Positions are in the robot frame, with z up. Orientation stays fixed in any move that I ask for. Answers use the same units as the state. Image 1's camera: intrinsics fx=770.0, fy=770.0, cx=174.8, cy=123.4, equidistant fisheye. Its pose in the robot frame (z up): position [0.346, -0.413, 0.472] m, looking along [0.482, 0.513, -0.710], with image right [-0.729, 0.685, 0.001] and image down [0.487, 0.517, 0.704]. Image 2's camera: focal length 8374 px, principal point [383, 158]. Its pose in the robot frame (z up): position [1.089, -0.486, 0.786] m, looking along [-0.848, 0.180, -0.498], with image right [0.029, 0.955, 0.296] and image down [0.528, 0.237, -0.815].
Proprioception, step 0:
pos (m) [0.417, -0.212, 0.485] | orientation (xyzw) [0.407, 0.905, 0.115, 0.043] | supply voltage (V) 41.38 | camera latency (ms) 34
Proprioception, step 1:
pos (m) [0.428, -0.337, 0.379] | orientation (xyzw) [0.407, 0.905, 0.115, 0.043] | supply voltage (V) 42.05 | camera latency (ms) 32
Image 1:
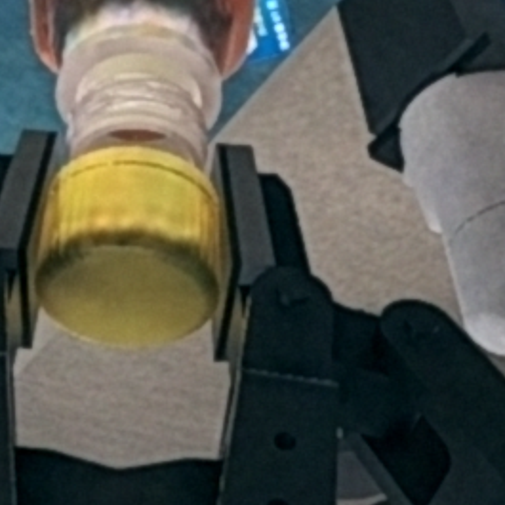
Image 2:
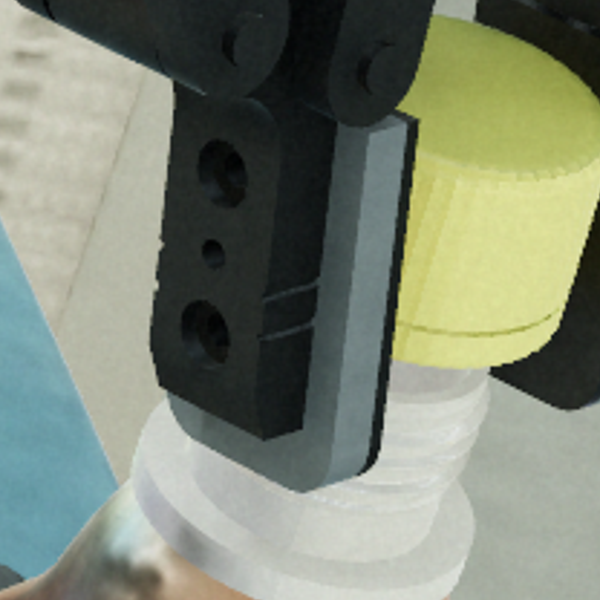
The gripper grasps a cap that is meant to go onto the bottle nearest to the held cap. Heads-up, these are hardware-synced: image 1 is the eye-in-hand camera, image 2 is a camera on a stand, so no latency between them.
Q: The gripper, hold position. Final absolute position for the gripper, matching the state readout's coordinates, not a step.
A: [0.428, -0.337, 0.379]
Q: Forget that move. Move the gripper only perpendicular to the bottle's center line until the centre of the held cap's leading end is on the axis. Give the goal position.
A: [0.426, -0.338, 0.379]
